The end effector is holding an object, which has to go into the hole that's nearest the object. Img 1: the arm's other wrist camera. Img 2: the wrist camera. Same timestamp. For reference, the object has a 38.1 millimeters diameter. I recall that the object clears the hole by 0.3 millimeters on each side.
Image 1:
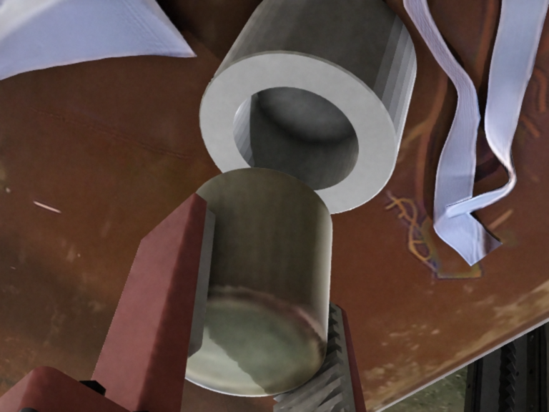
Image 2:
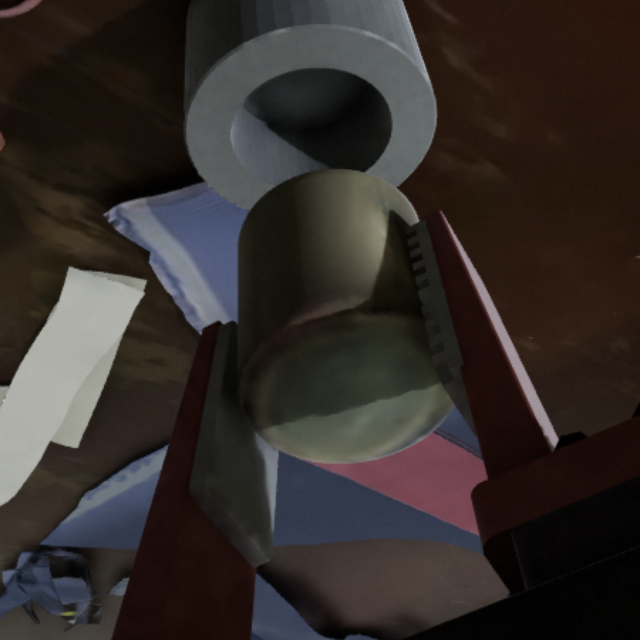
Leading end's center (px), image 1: [260, 222]
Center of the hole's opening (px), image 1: [294, 142]
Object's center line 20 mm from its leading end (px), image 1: [250, 278]
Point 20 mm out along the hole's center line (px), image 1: [276, 186]
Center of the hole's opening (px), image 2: [312, 133]
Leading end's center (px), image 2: [329, 241]
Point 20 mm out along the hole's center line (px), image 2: [321, 192]
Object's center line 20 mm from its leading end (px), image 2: [339, 307]
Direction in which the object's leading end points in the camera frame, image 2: [-0.10, -0.53, 0.84]
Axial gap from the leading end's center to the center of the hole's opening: 34 mm
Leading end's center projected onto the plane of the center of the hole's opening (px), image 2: [313, 135]
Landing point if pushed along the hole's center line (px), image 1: [293, 142]
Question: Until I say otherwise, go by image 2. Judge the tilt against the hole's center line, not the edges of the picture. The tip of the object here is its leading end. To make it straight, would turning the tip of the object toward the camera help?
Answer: Yes
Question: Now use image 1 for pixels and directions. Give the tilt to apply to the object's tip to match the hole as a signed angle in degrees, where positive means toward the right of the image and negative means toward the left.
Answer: +8.5°
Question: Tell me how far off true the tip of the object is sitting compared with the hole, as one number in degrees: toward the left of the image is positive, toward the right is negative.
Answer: 8.5°
